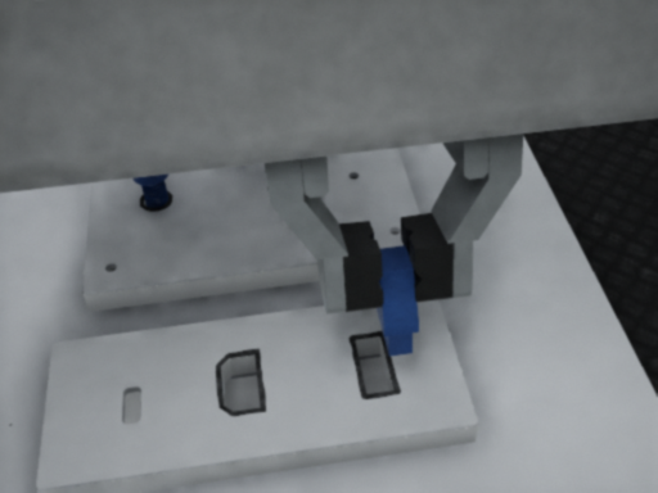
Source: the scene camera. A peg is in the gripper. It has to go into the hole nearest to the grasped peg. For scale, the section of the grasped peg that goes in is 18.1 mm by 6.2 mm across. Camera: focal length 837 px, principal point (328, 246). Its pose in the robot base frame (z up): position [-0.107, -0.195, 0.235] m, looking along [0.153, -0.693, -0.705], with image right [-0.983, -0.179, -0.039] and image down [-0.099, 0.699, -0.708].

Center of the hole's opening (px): (373, 364)
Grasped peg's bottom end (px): (394, 331)
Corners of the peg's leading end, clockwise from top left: (376, 311), (398, 308), (412, 353), (389, 356)
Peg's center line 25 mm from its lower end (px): (392, 259)
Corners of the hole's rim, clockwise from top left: (354, 338), (380, 335), (394, 390), (366, 394)
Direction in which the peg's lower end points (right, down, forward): [0.06, 0.79, 0.61]
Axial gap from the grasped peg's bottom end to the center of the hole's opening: 0.0089 m
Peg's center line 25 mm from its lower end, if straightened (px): (395, 268)
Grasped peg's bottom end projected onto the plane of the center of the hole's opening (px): (393, 351)

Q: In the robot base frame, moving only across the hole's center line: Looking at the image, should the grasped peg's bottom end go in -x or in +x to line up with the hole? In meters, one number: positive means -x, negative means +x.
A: -0.0049

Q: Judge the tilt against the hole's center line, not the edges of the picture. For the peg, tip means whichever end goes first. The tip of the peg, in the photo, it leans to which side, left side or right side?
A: right

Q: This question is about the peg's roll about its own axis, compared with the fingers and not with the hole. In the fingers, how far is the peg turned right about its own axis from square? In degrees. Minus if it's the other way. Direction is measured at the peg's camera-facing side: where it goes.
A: 0

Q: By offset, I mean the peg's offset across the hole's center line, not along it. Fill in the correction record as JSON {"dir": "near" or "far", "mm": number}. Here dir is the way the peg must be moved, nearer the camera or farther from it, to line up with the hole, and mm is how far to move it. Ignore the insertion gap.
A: {"dir": "near", "mm": 4.4}

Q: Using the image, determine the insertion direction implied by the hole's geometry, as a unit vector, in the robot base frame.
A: [0.00, 0.00, -1.00]

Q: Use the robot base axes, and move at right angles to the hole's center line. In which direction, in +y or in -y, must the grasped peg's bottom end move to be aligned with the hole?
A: +y

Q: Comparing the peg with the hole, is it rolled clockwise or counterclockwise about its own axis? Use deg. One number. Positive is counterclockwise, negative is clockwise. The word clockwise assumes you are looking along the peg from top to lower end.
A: 0

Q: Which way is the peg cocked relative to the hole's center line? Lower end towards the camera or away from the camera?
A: Towards

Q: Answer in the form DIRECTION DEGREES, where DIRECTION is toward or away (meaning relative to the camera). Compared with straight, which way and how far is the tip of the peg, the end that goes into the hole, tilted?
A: toward 7
